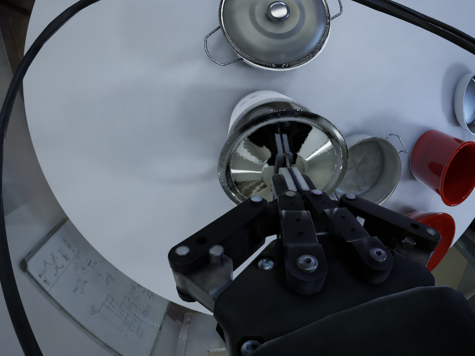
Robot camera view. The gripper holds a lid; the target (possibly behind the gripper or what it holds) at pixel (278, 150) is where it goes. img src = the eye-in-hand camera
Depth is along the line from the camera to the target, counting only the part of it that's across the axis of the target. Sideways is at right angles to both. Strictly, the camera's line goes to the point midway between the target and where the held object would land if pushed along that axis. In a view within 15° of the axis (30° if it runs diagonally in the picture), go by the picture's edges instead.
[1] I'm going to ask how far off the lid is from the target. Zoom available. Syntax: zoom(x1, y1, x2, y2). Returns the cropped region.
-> zoom(180, 70, 370, 260)
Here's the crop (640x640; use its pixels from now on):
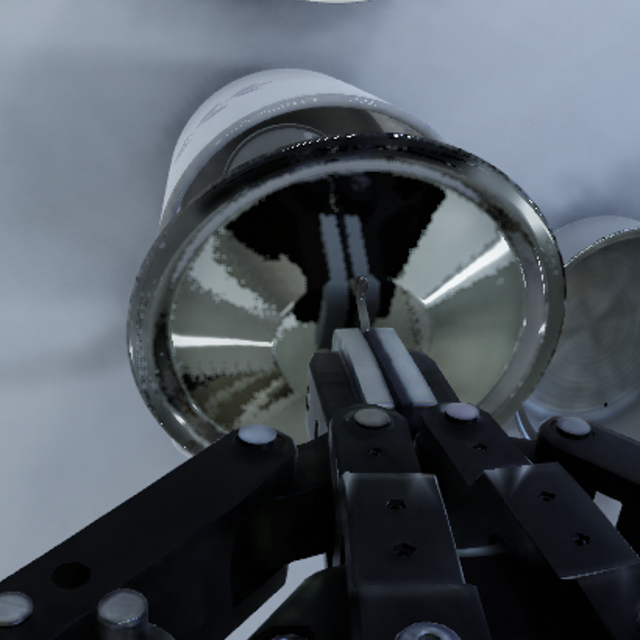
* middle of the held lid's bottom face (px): x=351, y=334
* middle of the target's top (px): x=330, y=269
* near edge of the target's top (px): x=251, y=111
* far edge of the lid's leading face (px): x=410, y=451
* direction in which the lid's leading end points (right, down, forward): [0.00, -0.64, 0.77]
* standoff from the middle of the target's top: 12 mm
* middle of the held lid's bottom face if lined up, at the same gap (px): x=338, y=286
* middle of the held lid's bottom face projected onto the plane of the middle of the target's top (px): x=343, y=316
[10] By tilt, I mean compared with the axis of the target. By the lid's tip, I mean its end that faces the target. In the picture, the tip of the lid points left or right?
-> right
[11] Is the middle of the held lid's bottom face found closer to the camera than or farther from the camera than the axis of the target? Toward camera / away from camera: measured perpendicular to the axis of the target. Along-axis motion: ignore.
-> farther
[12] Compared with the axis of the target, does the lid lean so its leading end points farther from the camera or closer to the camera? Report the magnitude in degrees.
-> closer, 14°
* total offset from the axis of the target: 12 mm
